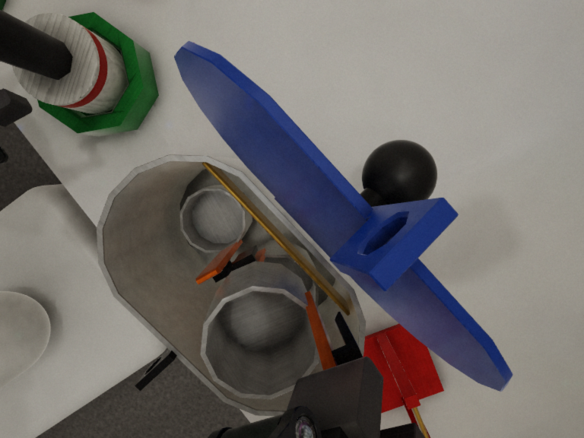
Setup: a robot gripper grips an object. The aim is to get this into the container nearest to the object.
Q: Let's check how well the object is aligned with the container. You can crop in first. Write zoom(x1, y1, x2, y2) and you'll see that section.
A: zoom(130, 118, 450, 438)
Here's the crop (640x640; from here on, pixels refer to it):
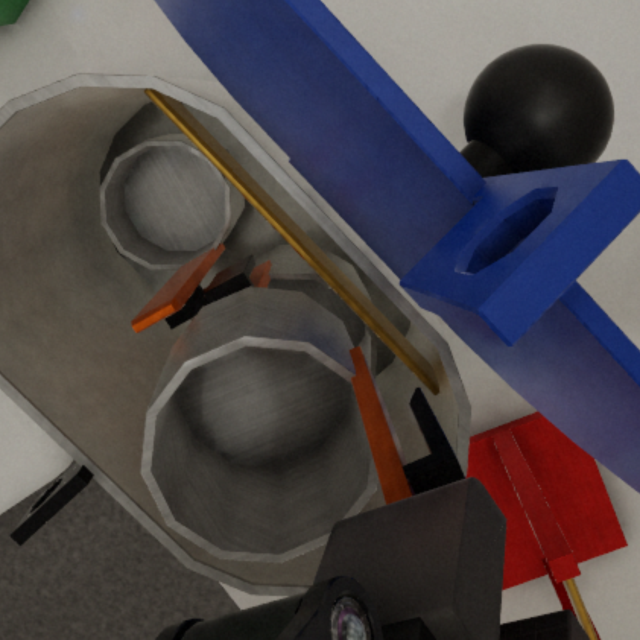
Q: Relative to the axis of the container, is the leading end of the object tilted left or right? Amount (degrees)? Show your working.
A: Leading end at (265, 380)
50 mm back along its center line: (262, 492)
If it were straight, that would be at (236, 495)
The difference has a component of 25.4 px right
At about 5.77 px/mm, that's 25.4 / 5.77 = 4.4 mm
Its back end leans asin(4.4 / 50) = 5° that way, so its leading end points left
Final answer: 5° left
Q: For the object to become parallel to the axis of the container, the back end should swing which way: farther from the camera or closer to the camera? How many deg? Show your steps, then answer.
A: If it were straight, the object would be seen about 23° from end-on
It's seen about 22° from end-on
Its back end leans 23 - 22 = 1° closer to the camera, so its leading end points farther from the camera
Final answer: 1° farther
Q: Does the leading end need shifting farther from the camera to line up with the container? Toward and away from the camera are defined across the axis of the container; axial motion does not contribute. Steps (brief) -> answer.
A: Leading end at (265, 380), container at (291, 355)
Gap along the axis ≈ 69.9 mm
Pushed straight in, it lands at (285, 298)
Its miss has a component of 54.7 px closer to the camera
Scale that way ≈ 2.81 px/mm
Offset = 54.7 / 2.81 = 19.5 mm
Final answer: yes
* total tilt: 5°
